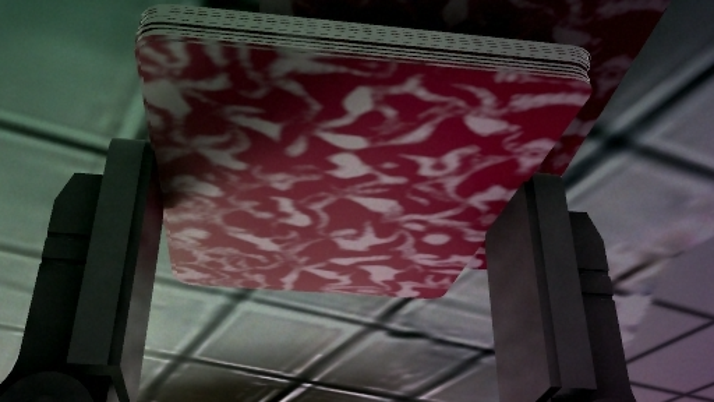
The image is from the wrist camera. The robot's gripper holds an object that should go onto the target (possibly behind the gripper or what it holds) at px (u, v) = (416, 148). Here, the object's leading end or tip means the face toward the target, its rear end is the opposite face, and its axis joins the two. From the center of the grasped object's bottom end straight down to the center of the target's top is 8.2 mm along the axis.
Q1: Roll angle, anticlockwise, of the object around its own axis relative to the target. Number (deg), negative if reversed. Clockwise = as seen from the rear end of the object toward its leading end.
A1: -1

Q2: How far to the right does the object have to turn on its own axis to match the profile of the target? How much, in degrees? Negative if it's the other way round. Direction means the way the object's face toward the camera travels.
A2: -1

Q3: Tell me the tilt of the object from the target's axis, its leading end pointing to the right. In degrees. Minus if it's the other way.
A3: 1

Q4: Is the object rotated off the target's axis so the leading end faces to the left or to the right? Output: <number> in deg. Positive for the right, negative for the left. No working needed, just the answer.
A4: 1

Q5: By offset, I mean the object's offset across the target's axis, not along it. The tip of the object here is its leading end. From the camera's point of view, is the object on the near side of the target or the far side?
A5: The near side.

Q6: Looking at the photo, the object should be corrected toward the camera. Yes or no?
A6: No

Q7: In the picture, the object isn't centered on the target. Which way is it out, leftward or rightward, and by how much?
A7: Leftward, 14.5 mm

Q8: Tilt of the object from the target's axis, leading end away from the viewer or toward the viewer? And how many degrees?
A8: toward, 7°

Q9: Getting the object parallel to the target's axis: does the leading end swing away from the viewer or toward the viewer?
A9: away

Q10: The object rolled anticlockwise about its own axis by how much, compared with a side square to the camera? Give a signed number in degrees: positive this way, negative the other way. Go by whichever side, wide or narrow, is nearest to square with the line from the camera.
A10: -6

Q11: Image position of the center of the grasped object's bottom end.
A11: (333, 182)

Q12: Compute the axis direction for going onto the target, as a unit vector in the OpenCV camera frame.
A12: [0.00, -0.85, 0.53]

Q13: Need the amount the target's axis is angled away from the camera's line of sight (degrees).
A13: 54°

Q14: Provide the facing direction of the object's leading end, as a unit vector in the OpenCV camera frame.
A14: [0.01, -0.90, 0.43]

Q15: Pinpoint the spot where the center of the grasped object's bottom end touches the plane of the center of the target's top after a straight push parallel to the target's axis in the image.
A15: (334, 143)
